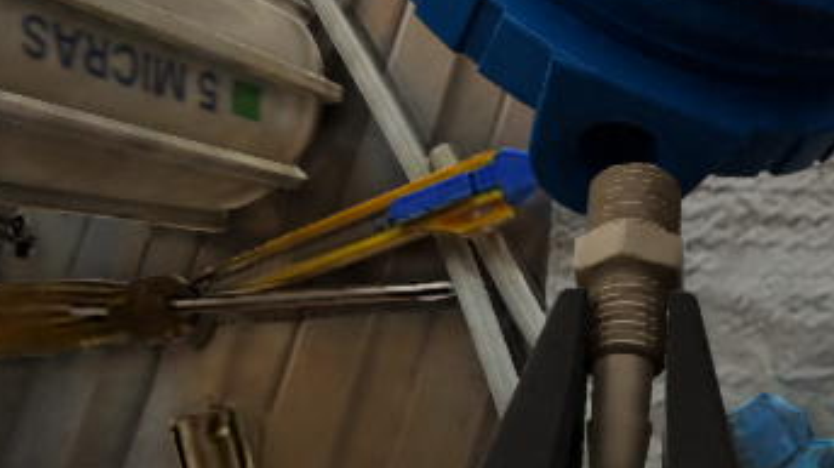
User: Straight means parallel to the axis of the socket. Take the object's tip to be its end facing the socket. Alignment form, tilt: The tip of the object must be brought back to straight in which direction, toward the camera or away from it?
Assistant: The tip must be brought back 8° away from the camera.
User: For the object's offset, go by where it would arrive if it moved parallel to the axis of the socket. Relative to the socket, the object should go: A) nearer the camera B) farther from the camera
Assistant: B
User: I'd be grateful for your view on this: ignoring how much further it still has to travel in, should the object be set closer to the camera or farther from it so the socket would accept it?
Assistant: farther
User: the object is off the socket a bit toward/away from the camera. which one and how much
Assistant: toward, 7.9 mm
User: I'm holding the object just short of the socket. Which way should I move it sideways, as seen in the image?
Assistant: Left.
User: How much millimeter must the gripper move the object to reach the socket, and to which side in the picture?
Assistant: 3.3 mm to the left
